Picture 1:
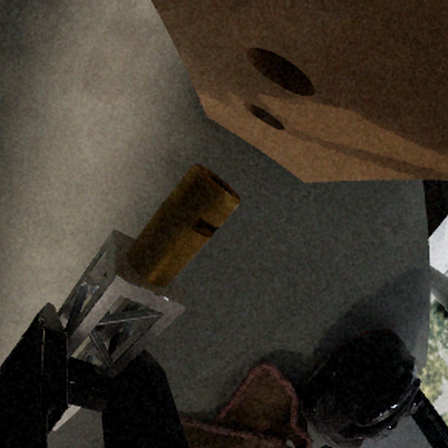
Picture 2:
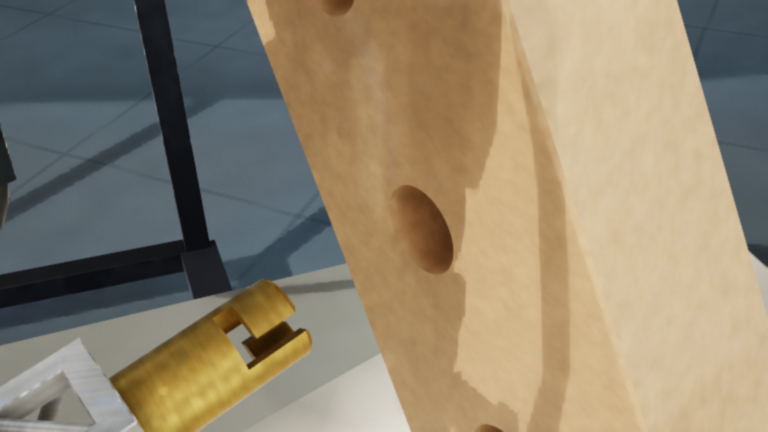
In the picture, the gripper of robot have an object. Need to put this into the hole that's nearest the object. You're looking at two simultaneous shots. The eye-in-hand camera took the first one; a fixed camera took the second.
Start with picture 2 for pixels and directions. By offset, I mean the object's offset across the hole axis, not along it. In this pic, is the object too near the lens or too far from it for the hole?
Too near

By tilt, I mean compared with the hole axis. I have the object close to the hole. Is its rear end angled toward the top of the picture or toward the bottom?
Bottom

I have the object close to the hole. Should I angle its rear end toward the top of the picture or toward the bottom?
Top

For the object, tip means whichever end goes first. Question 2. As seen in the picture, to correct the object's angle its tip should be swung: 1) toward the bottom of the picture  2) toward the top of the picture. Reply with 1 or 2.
1

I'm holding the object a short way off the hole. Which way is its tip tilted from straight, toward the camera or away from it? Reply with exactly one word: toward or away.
toward

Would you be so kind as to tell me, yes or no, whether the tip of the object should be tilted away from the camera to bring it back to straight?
Yes

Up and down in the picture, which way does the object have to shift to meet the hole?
Up

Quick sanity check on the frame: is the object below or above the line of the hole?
Below
